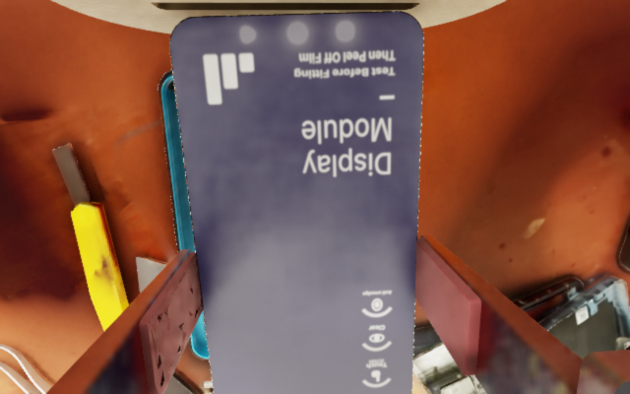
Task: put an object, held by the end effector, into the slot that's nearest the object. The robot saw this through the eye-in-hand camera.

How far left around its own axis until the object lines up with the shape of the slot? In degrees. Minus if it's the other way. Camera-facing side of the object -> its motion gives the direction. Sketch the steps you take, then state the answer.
Across its leading end, its midline runs from [182, 18] to [409, 12]
Matched to the slot, that would run from [181, 17] to [408, 13]
So it's rolled about 2° left
So: -2

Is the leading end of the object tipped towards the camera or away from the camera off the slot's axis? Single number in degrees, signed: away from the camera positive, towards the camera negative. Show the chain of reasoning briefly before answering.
If it were straight, the object would be seen about 78° from end-on
It's seen about 78° from end-on
Its back end leans 78 - 78 = 0°
So: 0

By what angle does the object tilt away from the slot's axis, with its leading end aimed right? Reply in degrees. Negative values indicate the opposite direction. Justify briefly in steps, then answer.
Leading end at [297, 15]
50 mm back along its center line: [304, 181]
If it were straight, that would be at [302, 181]
The difference has a component of 2.4 px right
At about 3.04 px/mm, that's 2.4 / 3.04 = 0.8 mm
Its back end leans asin(0.8 / 50) = 1° that way, so its leading end points left
So: -1

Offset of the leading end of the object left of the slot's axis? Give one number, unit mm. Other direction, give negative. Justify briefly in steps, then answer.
Leading end at [297, 15], slot at [289, 6]
Gap along the axis ≈ 2.2 mm
Pushed straight in, it lands at [297, 7]
Its miss has a component of 8.3 px right
Scale that way ≈ 3.43 px/mm
Offset = 8.3 / 3.43 = 2.4 mm
So: -2.4

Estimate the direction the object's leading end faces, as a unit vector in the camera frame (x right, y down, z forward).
[-0.04, -0.97, -0.25]

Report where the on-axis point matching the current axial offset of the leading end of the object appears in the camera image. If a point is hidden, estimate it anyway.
[289, 15]
